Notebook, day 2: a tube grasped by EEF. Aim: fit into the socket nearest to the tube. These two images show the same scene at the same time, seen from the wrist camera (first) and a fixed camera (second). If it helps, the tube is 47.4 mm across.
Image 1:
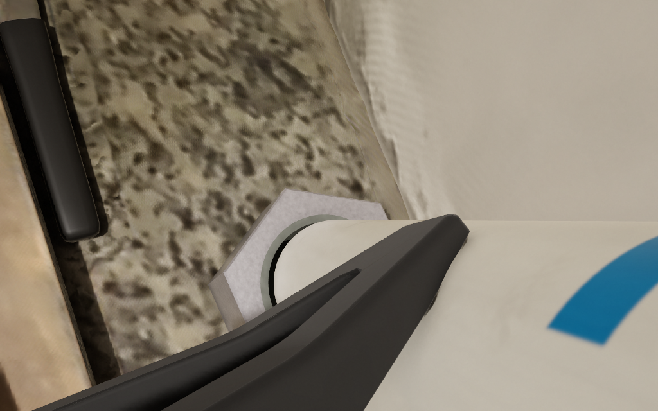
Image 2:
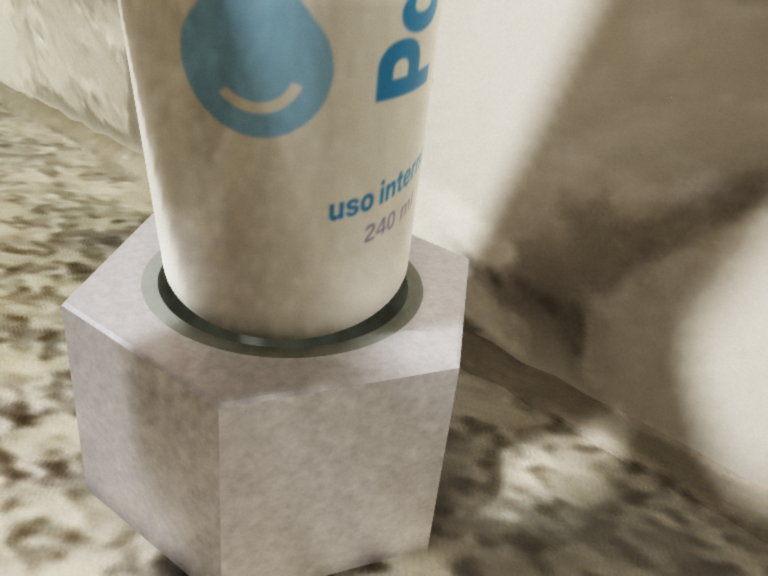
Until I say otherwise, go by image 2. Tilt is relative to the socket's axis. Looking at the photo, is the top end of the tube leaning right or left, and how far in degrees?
Left, 2°

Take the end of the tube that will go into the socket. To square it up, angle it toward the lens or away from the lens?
Toward the lens

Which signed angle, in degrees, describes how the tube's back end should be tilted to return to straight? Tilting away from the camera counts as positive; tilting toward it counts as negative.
+14°
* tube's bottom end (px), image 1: (335,281)
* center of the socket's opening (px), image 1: (329,283)
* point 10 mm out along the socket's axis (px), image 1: (338,280)
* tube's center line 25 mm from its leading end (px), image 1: (351,290)
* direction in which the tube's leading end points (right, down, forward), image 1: [-0.20, 0.02, 0.98]
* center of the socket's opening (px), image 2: (285,277)
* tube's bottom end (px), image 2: (287,248)
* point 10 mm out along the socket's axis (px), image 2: (287,232)
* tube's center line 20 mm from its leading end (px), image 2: (286,164)
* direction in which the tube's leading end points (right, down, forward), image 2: [-0.08, 0.71, 0.70]
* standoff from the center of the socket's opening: 6.5 mm
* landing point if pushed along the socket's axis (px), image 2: (286,277)
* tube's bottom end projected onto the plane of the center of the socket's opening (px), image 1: (330,283)
